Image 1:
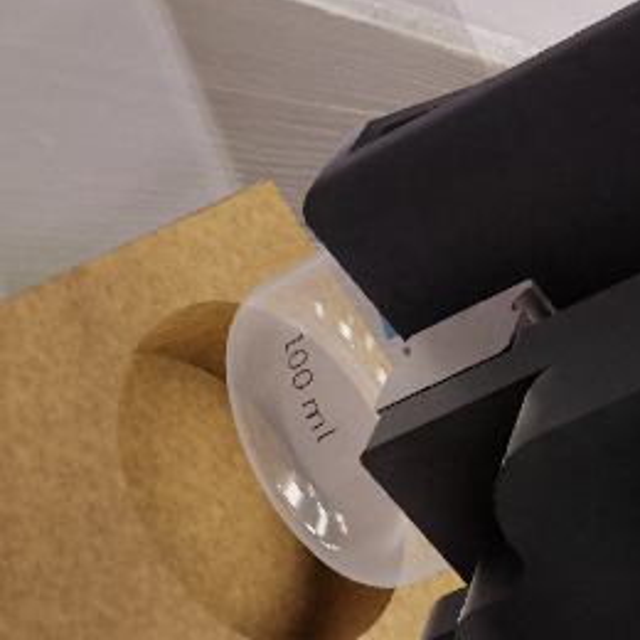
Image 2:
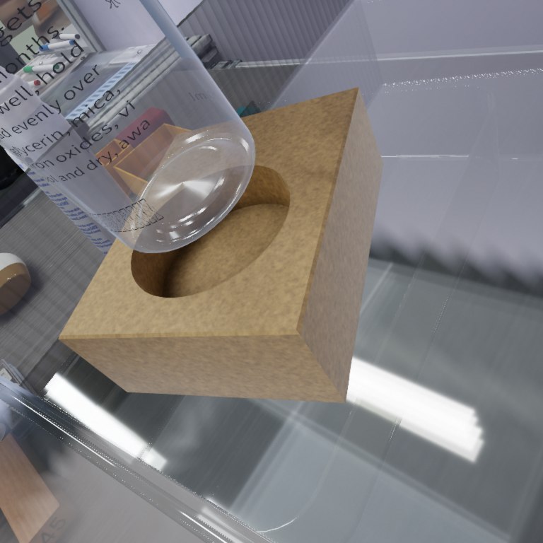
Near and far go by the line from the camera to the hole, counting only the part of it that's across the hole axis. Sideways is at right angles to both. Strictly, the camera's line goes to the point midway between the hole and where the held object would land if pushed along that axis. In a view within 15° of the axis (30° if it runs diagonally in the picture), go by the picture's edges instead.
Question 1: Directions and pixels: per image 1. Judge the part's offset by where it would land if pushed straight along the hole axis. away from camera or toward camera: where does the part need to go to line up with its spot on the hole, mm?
away from camera, 1.9 mm
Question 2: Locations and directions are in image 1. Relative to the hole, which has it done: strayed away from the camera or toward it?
toward
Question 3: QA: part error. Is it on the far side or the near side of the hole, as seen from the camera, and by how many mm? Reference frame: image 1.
Near side, 1.9 mm
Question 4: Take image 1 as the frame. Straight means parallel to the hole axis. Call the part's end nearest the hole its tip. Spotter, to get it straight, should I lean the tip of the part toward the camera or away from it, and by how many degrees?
Away from the camera, 8.2°
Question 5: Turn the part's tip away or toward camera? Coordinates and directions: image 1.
away
